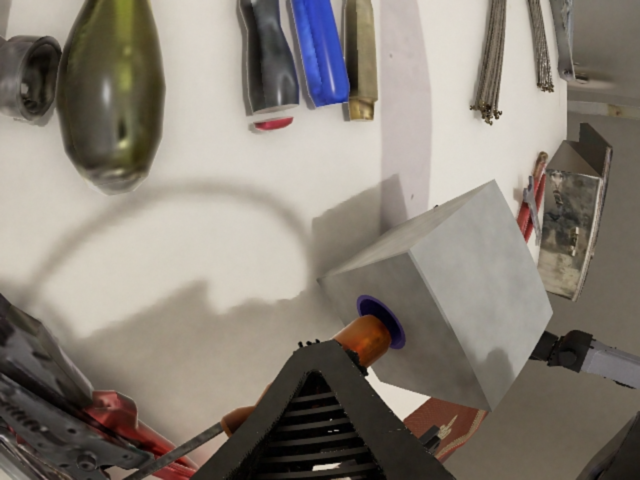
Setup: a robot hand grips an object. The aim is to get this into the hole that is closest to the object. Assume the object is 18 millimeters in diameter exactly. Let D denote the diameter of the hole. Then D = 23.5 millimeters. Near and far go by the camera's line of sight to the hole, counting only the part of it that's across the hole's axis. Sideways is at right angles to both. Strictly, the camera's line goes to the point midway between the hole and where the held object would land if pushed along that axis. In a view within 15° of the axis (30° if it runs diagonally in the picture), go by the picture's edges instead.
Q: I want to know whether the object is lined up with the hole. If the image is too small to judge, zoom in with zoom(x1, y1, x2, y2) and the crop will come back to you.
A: zoom(330, 280, 440, 390)
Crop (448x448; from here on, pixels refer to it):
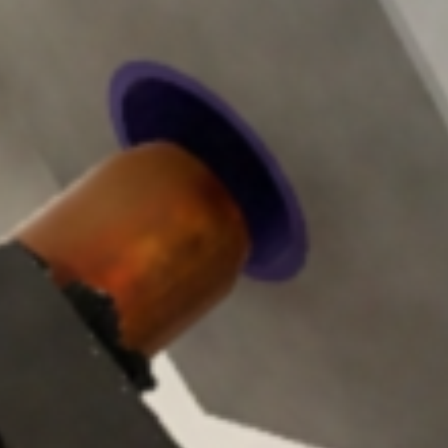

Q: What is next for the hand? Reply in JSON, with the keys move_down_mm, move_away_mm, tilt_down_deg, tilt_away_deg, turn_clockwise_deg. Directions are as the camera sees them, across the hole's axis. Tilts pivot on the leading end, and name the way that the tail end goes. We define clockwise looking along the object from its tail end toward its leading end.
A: {"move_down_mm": -1.6, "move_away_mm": 1.8, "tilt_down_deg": 0, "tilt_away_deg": -2, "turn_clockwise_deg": 0}

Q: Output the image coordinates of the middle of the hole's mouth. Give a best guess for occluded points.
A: (203, 175)

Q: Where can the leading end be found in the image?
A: (197, 201)

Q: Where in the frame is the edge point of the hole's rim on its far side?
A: (167, 205)

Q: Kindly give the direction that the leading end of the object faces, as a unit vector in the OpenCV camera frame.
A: [0.78, -0.48, 0.40]

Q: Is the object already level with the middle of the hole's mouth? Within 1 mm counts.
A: No

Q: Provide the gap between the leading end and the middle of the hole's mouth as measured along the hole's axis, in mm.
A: 3.1 mm

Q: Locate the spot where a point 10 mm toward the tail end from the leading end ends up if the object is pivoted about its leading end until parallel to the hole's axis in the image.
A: (119, 265)

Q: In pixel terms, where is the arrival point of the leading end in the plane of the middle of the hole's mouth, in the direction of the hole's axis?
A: (220, 182)
